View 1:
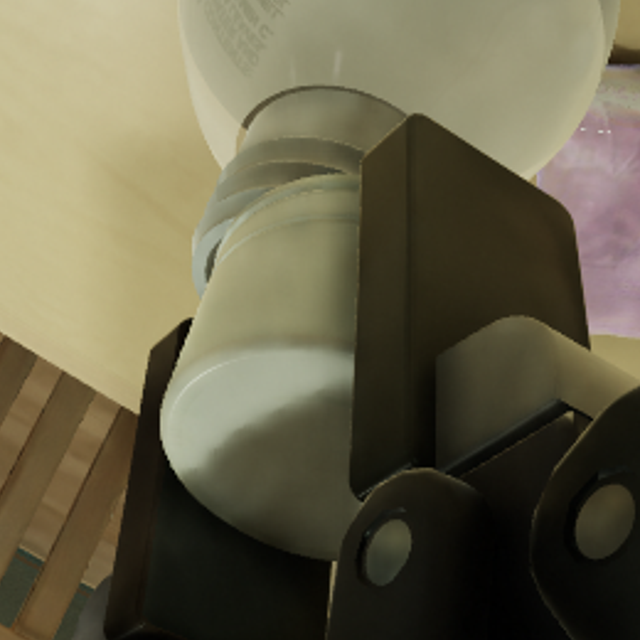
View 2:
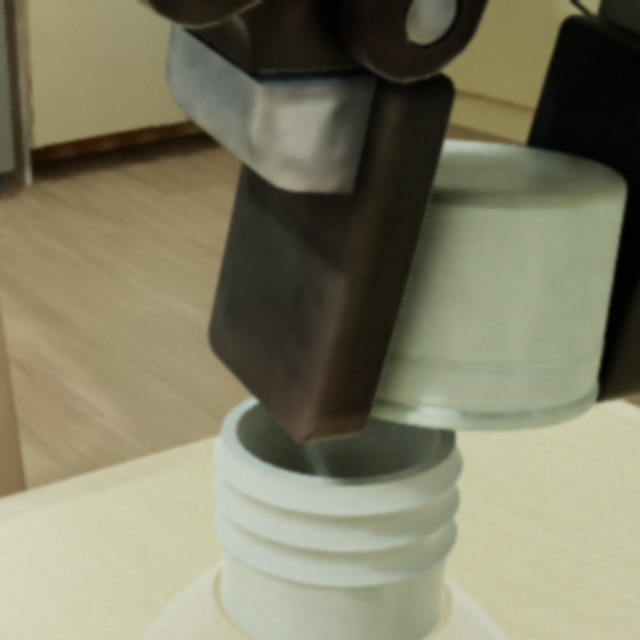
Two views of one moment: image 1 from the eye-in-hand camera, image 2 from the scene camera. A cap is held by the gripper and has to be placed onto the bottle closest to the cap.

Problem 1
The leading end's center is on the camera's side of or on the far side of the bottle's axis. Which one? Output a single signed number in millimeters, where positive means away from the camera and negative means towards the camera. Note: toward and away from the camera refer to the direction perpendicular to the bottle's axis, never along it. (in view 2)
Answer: 4.4
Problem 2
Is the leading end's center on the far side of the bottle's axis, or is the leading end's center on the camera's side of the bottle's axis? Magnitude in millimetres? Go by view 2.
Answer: Far side, 4.4 mm
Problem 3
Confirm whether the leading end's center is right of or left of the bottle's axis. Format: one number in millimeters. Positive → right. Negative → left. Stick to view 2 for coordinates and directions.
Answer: 10.3
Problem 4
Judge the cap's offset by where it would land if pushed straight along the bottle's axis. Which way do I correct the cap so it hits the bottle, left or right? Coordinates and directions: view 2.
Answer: left
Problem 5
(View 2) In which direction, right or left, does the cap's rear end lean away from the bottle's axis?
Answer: Right
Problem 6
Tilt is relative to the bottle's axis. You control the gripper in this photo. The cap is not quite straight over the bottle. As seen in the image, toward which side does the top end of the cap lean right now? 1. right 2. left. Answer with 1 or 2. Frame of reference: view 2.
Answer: 1
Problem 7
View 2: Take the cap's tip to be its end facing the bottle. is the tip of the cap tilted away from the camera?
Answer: no
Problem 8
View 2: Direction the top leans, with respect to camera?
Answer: Away from the camera.
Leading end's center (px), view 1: (365, 297)
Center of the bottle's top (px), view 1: (297, 293)
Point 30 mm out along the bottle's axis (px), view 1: (220, 516)
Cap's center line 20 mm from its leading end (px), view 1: (327, 440)
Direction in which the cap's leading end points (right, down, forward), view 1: [0.23, -0.60, 0.76]
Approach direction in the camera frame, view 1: [0.26, -0.68, 0.69]
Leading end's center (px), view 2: (437, 377)
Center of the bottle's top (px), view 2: (336, 430)
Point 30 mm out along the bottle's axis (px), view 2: (346, 161)
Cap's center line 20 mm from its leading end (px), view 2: (462, 195)
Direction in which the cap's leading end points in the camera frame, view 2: [-0.02, 0.93, 0.36]
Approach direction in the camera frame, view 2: [0.06, 0.90, 0.42]
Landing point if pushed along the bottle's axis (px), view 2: (434, 418)
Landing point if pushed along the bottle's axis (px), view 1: (375, 263)
